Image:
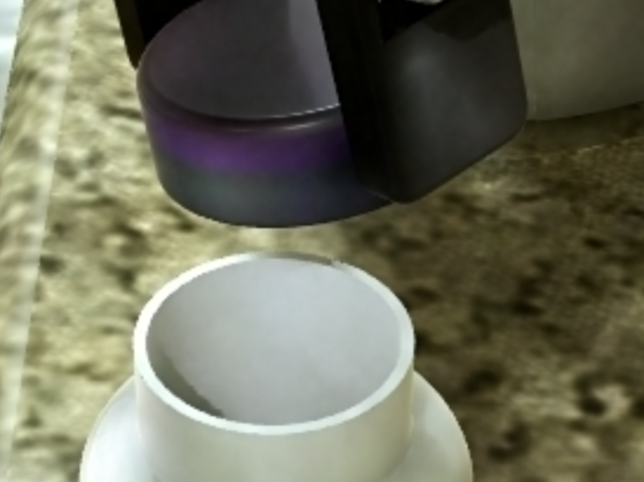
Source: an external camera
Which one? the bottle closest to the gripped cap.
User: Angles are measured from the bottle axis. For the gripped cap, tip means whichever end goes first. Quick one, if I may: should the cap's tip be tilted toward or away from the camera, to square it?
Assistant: Away
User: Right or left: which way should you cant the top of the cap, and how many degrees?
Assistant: Right, 10 degrees
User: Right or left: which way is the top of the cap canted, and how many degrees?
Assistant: Left, 10 degrees
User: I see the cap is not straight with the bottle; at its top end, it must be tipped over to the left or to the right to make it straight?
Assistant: It must be tipped to the right.
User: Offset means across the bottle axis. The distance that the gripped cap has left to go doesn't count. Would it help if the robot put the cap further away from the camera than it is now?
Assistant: No
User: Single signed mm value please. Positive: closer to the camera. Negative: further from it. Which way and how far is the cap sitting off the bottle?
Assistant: -13.5
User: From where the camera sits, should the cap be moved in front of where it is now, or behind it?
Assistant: in front
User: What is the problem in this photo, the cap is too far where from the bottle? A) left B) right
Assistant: B
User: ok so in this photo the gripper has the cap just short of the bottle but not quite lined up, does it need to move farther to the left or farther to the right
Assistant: farther to the left
